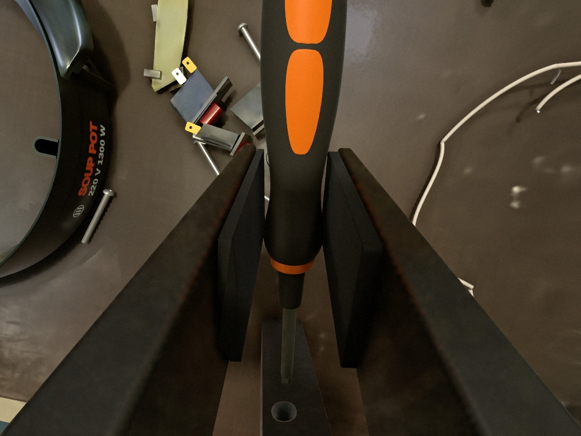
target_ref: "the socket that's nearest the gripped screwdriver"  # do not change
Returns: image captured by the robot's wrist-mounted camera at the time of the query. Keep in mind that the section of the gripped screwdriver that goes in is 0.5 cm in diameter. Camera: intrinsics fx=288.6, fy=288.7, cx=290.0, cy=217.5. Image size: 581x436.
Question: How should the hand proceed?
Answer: Swing the gripped screwdriver's rear end 17° away from the camera, pivoting on its leading end. Then push it straight in.
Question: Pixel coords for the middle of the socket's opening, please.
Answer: (284, 411)
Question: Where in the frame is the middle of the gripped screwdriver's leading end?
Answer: (286, 386)
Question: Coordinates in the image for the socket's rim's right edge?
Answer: (296, 411)
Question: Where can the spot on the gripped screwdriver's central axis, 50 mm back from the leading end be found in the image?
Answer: (290, 293)
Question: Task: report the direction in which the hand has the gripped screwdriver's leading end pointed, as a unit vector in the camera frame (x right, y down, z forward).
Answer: [-0.04, 0.91, 0.42]
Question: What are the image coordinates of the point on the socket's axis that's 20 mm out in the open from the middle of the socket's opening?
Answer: (286, 369)
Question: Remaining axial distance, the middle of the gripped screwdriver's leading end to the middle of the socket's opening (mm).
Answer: 12.3 mm
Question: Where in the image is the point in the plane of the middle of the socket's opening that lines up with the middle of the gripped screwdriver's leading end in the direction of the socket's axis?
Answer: (284, 411)
